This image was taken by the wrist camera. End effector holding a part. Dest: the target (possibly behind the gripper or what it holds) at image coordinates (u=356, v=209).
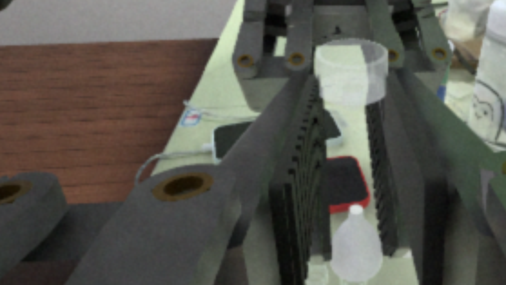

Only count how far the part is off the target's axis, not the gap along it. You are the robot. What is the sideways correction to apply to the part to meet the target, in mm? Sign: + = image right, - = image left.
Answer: +1.4 mm
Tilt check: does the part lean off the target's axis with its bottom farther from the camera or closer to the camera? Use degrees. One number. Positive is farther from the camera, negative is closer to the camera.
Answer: 1
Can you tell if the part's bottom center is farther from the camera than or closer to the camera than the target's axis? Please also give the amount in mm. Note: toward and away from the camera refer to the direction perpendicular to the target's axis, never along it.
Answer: Farther, 3.7 mm
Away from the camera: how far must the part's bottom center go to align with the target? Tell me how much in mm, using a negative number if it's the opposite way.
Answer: -3.7
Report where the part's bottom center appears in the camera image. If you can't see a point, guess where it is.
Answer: (352, 106)
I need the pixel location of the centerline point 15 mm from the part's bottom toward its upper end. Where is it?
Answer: (352, 58)
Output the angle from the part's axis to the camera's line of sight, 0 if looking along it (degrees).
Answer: 59 degrees
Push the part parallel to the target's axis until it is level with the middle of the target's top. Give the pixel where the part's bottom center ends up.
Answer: (352, 201)
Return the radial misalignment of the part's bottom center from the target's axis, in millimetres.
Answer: 4.0 mm
